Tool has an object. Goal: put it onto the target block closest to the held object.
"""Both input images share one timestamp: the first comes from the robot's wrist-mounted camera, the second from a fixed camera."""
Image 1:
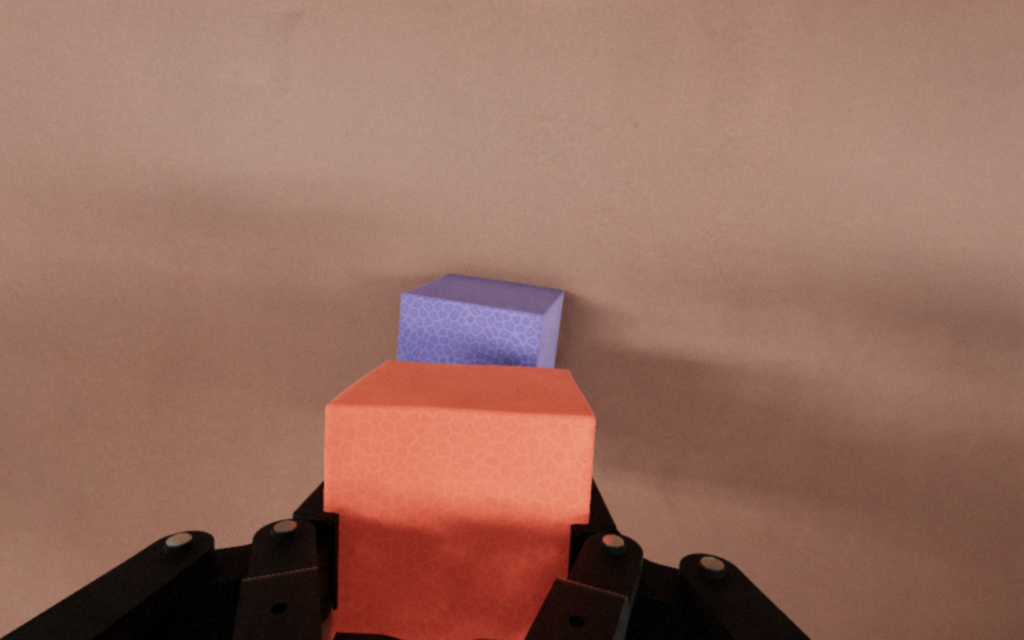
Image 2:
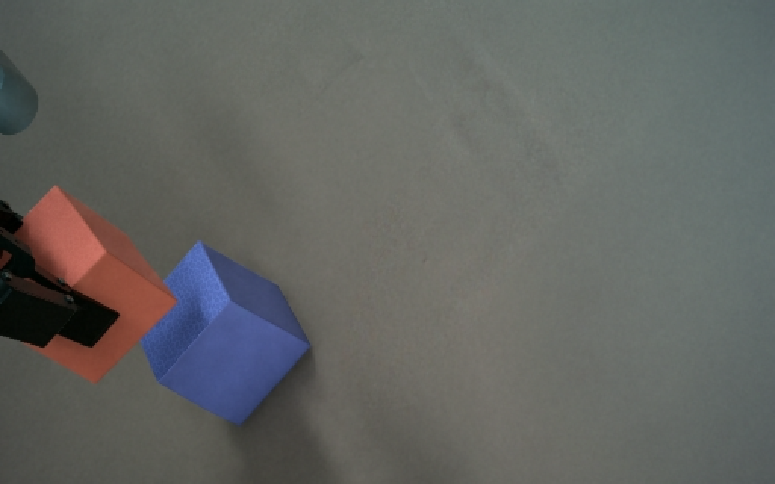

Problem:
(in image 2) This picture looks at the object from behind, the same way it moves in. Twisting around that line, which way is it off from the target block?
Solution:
Counterclockwise.

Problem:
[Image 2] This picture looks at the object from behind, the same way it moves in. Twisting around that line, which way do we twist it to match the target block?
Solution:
Clockwise.

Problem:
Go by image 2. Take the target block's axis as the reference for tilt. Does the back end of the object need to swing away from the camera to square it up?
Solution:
Yes

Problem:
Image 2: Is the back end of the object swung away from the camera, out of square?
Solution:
No

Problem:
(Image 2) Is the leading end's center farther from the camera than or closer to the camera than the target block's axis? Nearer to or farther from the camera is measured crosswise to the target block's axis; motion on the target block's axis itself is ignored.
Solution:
Closer

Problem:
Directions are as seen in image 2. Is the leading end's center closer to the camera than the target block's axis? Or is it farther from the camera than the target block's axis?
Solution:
Closer
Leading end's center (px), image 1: [473, 453]
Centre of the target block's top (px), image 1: [462, 374]
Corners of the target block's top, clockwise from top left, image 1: [399, 291], [543, 315], [525, 456], [390, 427]
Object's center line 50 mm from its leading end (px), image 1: [457, 521]
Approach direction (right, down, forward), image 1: [0.22, -0.21, 0.95]
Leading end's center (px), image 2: [111, 309]
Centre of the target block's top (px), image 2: [178, 309]
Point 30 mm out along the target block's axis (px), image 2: [135, 285]
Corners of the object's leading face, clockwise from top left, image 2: [127, 234], [179, 301], [95, 387], [46, 317]
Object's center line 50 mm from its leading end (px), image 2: [50, 269]
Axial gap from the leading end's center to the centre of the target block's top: 44 mm
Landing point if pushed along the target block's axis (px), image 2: [174, 343]
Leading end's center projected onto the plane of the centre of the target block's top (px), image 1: [504, 406]

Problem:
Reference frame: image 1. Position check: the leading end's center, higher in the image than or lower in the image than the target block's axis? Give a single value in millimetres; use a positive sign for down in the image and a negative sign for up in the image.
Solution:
13

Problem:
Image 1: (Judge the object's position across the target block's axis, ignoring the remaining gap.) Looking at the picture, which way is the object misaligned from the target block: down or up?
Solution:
Down

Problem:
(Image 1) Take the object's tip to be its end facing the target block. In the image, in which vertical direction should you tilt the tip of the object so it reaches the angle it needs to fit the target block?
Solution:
Up

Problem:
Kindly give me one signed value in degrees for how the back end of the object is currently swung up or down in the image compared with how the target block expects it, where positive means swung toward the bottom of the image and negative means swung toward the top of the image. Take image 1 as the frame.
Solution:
-7°
